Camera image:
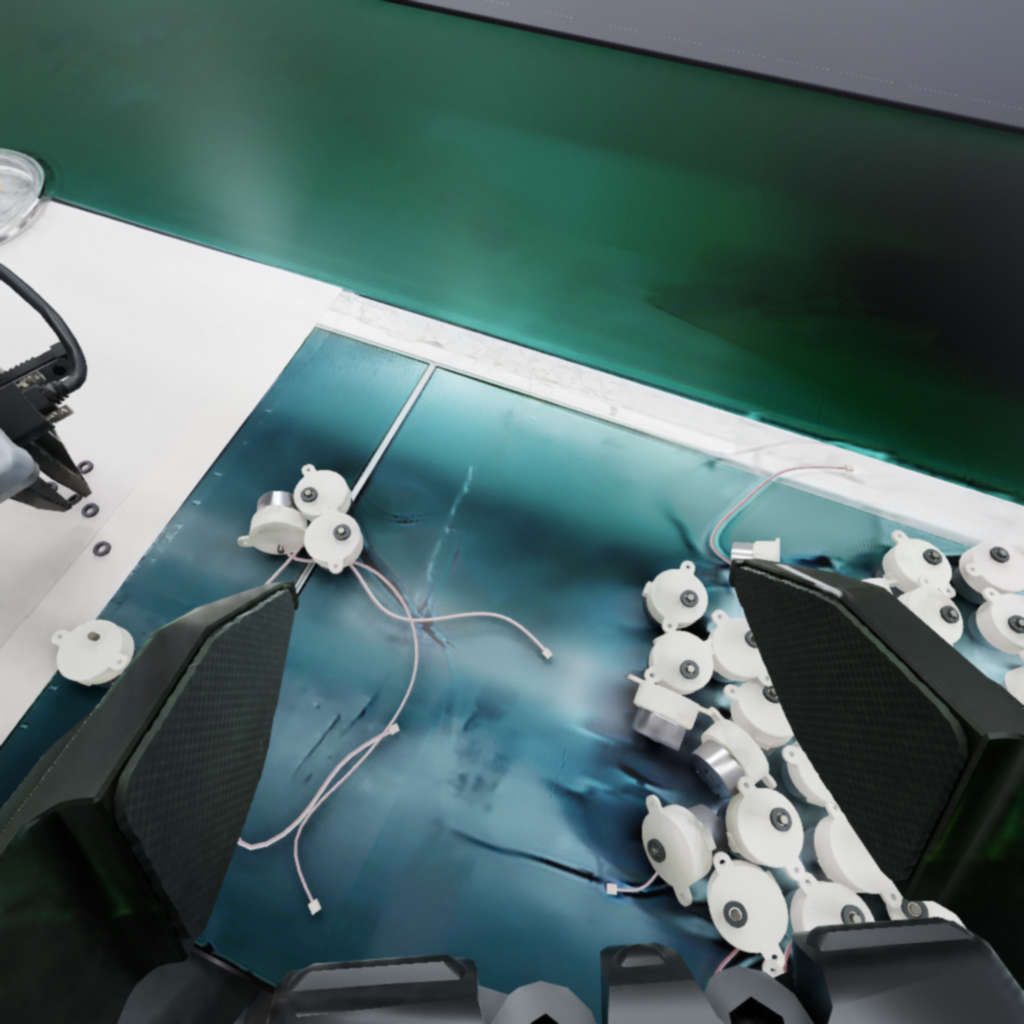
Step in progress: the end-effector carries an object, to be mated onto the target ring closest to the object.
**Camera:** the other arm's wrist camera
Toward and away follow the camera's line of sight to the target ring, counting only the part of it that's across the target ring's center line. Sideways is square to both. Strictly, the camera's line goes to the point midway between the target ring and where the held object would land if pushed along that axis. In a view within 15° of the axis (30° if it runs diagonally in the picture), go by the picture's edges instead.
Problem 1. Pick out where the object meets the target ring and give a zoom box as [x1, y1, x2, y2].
[50, 470, 150, 570]
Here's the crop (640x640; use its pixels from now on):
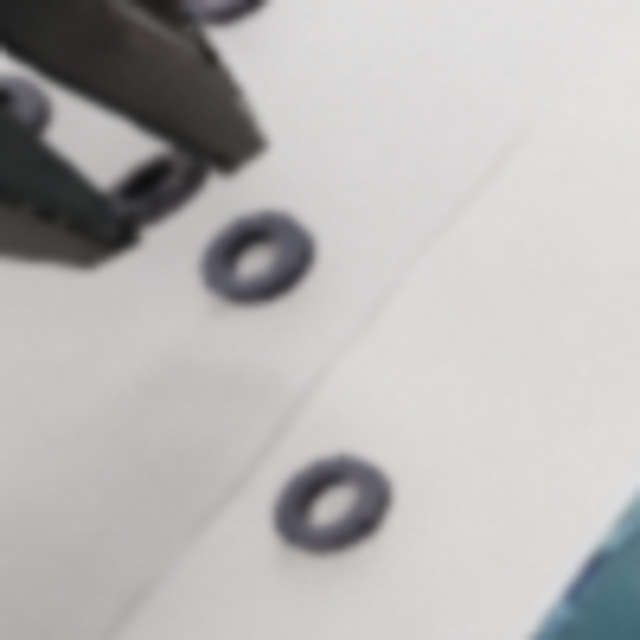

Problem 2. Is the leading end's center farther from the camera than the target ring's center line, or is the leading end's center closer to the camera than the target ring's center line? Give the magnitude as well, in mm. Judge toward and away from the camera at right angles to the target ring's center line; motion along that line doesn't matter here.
0 mm

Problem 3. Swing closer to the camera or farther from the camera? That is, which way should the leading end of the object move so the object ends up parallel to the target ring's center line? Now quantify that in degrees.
24° farther

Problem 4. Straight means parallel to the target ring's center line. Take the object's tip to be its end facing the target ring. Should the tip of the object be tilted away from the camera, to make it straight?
Yes
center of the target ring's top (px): (251, 253)
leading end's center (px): (164, 197)
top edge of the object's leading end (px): (210, 163)
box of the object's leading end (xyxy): [114, 161, 213, 234]
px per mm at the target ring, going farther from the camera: 8.5
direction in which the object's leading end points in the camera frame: [0.27, 0.68, 0.68]
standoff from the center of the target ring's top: 12 mm
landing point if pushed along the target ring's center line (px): (246, 256)
